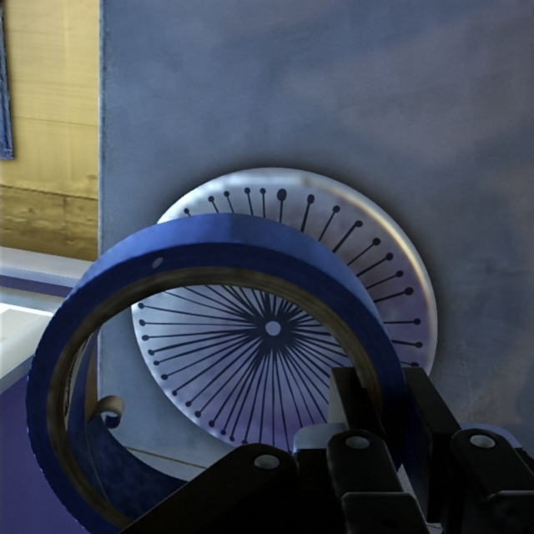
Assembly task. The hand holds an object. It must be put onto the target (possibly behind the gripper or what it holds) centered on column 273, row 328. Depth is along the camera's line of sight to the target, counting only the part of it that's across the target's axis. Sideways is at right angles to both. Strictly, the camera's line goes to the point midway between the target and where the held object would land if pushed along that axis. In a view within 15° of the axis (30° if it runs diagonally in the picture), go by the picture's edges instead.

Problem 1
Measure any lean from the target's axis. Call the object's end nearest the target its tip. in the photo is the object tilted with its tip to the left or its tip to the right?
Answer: left

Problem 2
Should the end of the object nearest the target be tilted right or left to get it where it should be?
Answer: right

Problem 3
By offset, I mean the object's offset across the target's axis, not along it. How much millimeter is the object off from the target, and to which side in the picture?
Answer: 5.7 mm to the left
